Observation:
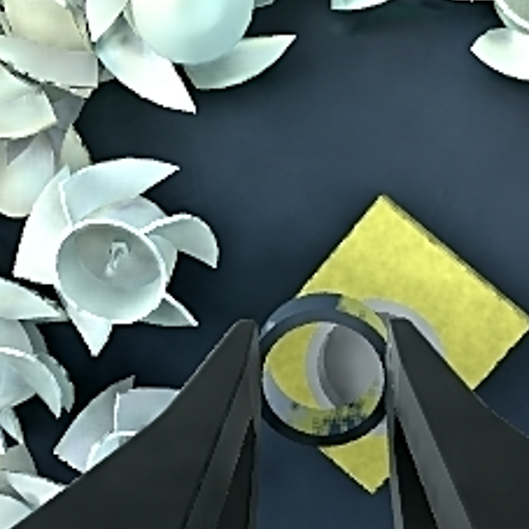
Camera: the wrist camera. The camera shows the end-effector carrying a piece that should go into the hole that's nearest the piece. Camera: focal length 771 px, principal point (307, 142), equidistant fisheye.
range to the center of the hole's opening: 16.7 cm
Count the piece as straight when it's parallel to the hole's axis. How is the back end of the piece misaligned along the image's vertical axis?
Tilted down
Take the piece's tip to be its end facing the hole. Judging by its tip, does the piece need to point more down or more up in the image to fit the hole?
down
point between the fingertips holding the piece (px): (323, 350)
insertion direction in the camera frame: [0.22, 0.03, 0.97]
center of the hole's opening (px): (375, 368)
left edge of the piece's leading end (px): (255, 358)
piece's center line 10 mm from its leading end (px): (323, 377)
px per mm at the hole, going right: 4.6
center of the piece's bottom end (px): (324, 358)
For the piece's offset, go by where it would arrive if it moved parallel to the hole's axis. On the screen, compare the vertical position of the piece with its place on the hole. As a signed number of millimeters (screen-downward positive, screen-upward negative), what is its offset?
-10.3 mm
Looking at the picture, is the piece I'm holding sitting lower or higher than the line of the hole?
higher
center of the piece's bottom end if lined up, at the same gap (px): (348, 416)
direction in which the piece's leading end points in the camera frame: [0.04, -0.04, 1.00]
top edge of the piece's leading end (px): (324, 292)
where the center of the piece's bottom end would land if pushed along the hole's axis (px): (355, 321)
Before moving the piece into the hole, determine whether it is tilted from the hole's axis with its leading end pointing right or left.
left
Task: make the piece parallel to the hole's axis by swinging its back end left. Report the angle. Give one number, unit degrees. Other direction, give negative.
10
